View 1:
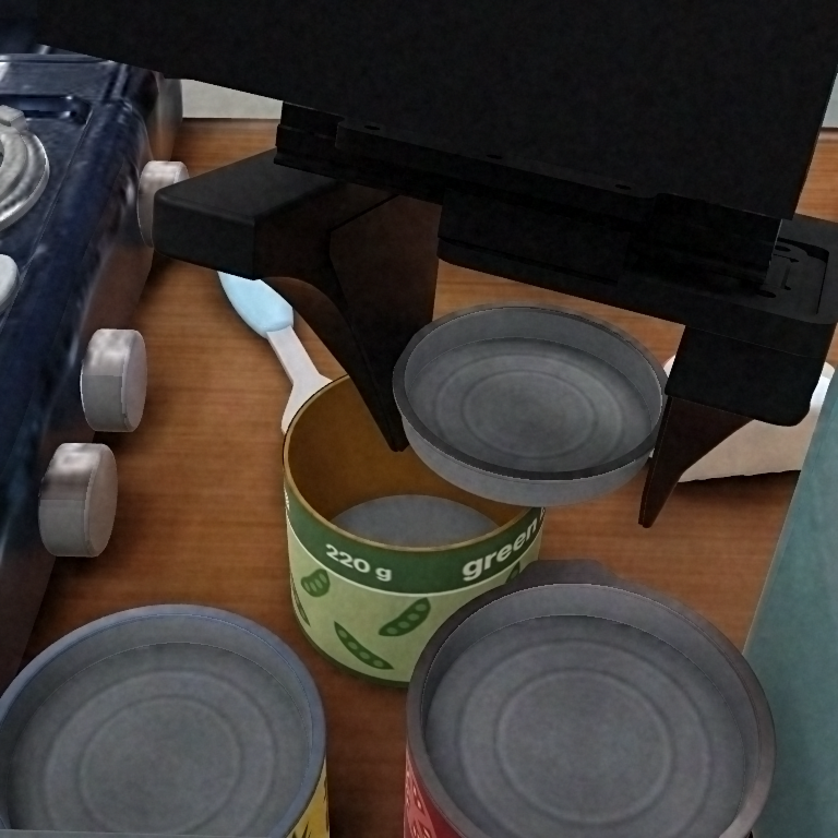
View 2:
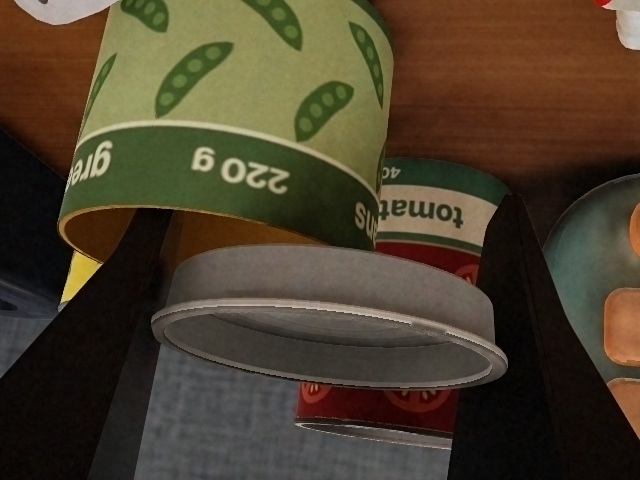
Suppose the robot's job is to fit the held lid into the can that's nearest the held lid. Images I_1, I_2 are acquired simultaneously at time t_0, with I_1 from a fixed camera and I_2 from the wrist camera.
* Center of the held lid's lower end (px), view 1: [527, 419]
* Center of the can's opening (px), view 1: [417, 448]
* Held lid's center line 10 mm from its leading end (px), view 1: [532, 385]
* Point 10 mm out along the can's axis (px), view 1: [417, 417]
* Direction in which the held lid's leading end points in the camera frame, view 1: [-0.05, 0.76, 0.65]
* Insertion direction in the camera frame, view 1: [-0.02, 0.73, 0.69]
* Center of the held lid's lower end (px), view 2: [331, 299]
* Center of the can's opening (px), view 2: [217, 262]
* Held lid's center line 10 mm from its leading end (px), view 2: [326, 352]
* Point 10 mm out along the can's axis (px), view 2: [208, 310]
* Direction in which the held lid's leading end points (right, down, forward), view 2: [0.11, -0.93, 0.35]
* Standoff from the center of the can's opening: 6.7 mm
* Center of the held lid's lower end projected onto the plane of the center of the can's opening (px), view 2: [336, 265]
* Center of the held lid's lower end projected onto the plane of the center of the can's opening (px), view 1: [525, 439]

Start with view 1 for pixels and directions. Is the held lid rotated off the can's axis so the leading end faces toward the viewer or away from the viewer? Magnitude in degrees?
Toward, 3 deg

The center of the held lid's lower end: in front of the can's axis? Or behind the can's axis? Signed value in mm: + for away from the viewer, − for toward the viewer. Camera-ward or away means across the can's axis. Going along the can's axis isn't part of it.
+5.6

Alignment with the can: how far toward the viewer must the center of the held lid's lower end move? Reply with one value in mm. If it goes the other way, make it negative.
+5.6

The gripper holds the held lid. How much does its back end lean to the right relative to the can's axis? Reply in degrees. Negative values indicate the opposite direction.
+1

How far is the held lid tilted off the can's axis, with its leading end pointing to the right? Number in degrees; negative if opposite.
-1

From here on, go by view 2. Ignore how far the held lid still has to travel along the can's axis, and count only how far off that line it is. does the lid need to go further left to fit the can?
yes

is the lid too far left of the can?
no
